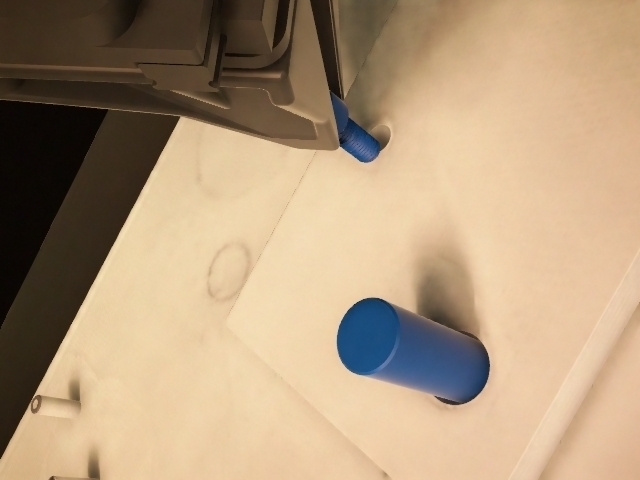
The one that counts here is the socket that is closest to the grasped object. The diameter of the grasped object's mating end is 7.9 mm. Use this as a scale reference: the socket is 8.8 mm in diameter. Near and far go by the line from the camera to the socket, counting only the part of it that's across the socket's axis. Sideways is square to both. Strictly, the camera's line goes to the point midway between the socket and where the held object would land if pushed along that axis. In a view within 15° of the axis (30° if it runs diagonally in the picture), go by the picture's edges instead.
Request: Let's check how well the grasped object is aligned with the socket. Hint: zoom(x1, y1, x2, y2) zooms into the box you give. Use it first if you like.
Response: zoom(320, 110, 420, 210)
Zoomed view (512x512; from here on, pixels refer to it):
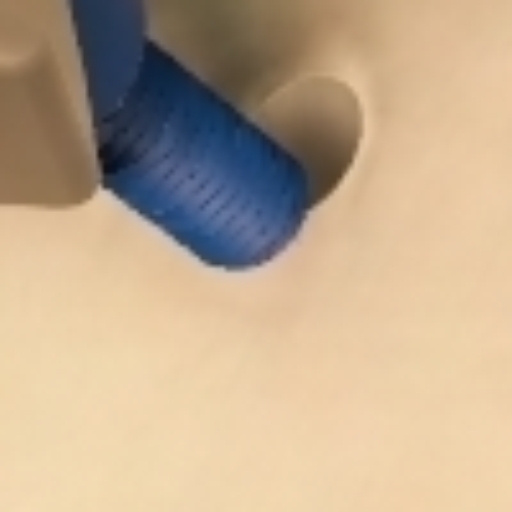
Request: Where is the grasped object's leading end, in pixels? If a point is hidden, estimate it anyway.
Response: (250, 210)
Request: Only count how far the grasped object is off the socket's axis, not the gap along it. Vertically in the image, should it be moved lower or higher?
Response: Higher
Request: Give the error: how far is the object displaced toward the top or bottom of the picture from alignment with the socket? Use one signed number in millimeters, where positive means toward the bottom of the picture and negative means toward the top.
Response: +4.5 mm
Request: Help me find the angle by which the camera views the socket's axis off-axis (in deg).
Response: 46°
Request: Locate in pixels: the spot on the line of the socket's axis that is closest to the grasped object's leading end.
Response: (280, 134)
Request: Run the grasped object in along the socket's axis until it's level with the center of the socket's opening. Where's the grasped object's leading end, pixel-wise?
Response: (266, 221)
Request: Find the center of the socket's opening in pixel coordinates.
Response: (296, 146)
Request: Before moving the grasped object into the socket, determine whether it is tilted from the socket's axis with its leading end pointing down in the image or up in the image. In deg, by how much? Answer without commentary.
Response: Down, 2°
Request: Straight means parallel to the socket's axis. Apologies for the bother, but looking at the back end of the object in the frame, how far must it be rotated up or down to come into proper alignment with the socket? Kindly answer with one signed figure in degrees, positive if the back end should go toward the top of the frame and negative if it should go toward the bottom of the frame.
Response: -2°
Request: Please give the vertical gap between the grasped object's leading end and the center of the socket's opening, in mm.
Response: 1.6 mm
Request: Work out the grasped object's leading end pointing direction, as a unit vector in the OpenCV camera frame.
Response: [0.58, 0.30, 0.75]
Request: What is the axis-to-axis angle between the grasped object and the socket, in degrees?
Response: 5°
